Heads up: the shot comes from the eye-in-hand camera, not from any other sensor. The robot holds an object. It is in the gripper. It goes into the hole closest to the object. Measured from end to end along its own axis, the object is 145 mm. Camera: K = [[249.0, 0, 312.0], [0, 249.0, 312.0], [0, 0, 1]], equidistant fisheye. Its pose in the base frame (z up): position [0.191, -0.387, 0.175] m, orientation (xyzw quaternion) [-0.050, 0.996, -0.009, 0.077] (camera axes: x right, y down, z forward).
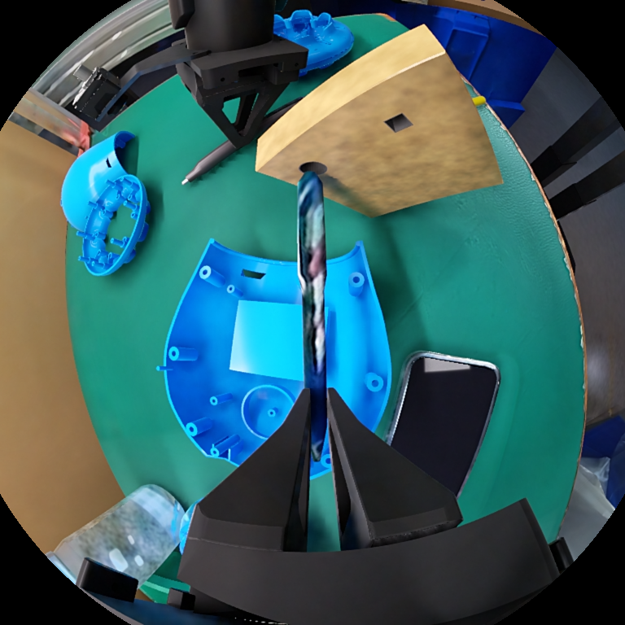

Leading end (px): (310, 173)
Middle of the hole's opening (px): (313, 168)
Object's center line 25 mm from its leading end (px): (311, 219)
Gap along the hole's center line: 3.2 mm
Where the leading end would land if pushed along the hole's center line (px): (310, 168)
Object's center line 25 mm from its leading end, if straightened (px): (311, 218)
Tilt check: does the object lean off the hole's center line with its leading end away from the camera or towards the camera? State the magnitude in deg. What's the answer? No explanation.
4 degrees towards
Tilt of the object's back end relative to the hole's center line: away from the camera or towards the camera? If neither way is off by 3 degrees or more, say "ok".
Away
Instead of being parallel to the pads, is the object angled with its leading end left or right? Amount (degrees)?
0 degrees
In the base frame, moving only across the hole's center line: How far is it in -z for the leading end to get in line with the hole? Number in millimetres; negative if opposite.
0.6
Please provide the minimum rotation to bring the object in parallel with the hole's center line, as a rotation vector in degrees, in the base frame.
[4, 1, 1]
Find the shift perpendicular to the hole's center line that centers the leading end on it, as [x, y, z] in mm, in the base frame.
[-1.4, -0.2, -0.6]
